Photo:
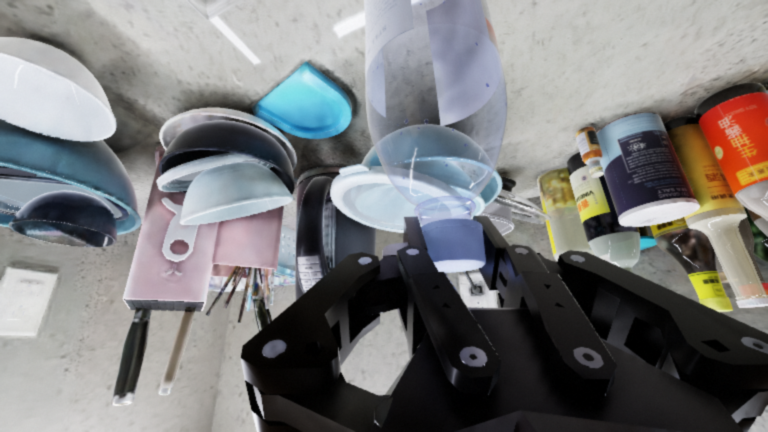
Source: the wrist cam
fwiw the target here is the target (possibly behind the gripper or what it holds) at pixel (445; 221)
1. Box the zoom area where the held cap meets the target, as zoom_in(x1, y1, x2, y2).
zoom_in(400, 180, 500, 280)
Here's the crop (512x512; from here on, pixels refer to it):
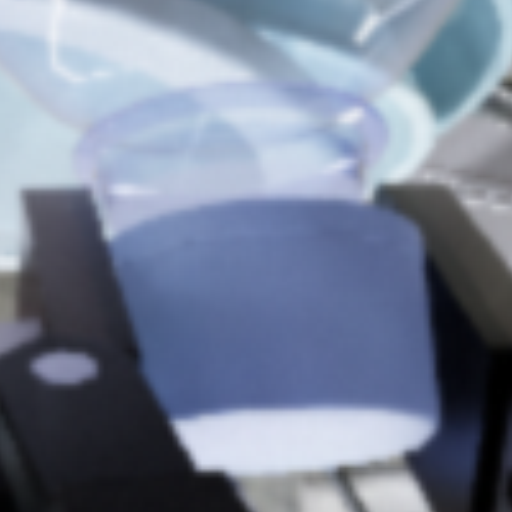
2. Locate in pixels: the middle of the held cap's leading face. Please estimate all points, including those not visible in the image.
[256, 251]
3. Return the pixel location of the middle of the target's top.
[233, 210]
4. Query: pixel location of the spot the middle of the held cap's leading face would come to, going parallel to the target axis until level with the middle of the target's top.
[251, 201]
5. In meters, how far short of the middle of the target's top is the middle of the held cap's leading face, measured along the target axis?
0.0051 m
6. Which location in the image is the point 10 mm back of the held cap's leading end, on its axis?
[265, 353]
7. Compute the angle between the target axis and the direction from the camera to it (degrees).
69
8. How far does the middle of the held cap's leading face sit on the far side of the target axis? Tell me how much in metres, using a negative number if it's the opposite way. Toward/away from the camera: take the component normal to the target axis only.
-0.0020
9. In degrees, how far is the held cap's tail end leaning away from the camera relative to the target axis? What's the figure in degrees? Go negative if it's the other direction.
1
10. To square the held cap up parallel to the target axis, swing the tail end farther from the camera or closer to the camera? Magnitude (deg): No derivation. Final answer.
1 degree closer
